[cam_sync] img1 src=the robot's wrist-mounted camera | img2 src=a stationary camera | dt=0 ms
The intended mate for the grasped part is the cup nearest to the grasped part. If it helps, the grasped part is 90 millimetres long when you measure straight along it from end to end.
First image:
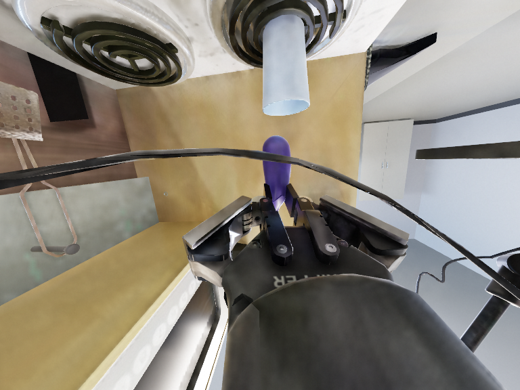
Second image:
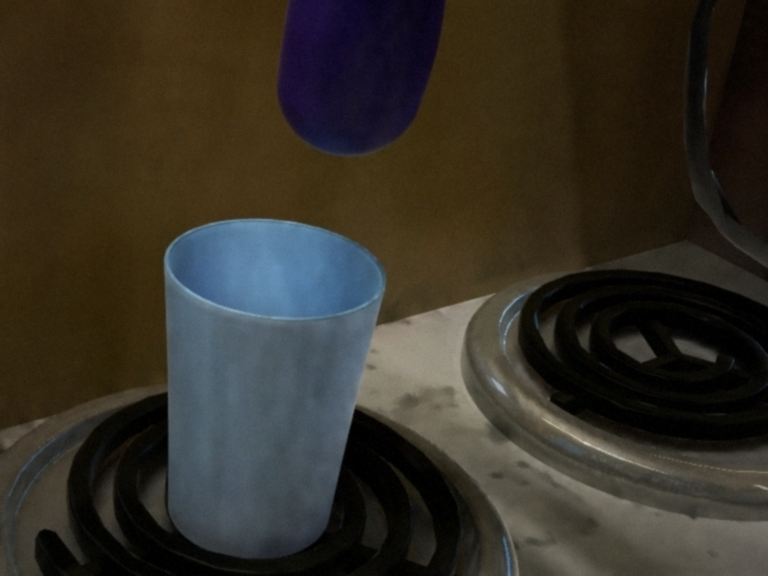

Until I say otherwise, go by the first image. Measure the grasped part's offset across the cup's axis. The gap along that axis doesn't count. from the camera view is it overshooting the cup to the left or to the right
to the left
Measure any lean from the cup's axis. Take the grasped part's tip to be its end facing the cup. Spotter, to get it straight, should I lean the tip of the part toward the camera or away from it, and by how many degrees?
Toward the camera, 4.8°
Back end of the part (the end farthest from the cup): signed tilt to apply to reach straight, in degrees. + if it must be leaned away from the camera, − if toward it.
4.8°
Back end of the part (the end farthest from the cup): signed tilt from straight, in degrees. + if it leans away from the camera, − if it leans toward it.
-4.8°
